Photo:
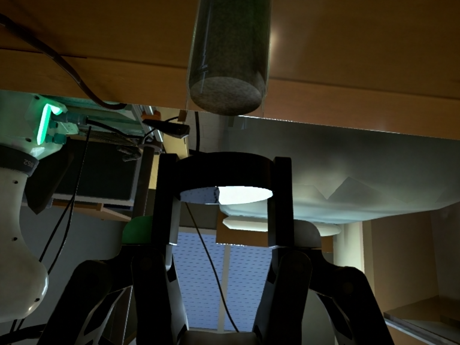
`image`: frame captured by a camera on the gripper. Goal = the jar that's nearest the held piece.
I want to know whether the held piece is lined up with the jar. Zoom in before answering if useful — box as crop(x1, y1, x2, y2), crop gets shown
crop(130, 0, 360, 230)
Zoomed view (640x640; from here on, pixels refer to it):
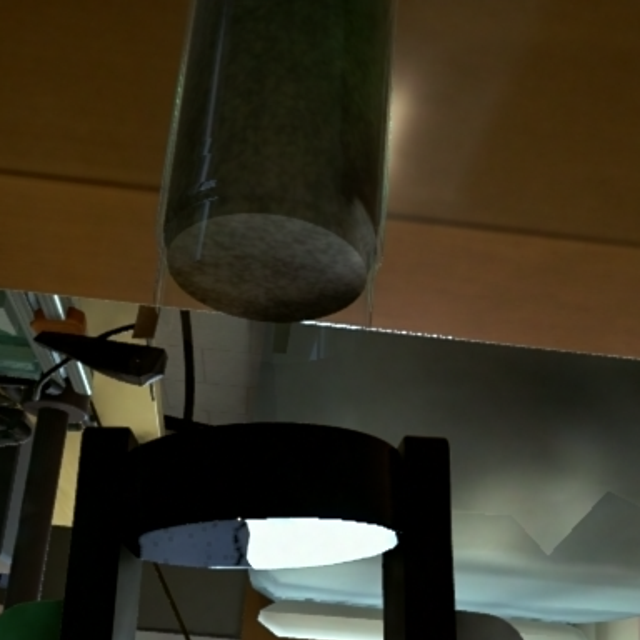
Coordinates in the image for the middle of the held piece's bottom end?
[261, 467]
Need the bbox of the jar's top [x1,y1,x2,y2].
[165, 213, 367, 323]
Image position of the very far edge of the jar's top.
[262, 322]
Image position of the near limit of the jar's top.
[271, 213]
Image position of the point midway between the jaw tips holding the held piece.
[266, 444]
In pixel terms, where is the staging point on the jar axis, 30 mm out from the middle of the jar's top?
[250, 429]
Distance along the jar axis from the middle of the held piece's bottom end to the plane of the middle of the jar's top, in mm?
39 mm
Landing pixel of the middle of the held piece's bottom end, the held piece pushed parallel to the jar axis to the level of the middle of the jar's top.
[281, 256]
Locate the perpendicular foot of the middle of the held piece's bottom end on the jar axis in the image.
[245, 477]
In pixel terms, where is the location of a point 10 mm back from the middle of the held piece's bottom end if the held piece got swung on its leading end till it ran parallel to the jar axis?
[255, 528]
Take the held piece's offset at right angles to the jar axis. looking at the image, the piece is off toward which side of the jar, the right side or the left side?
the right side
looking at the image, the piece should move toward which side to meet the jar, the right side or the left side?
the left side
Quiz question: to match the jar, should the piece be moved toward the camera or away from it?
Away from it
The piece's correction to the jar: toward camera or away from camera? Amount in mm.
Away from camera, 7 mm.
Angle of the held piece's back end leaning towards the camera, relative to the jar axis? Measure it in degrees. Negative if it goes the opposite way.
0
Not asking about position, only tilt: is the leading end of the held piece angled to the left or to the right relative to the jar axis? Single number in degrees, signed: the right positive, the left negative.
-7
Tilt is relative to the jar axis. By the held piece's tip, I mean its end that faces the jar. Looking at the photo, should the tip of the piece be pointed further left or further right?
It should be pointed further right.
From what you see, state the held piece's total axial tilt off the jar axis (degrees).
7
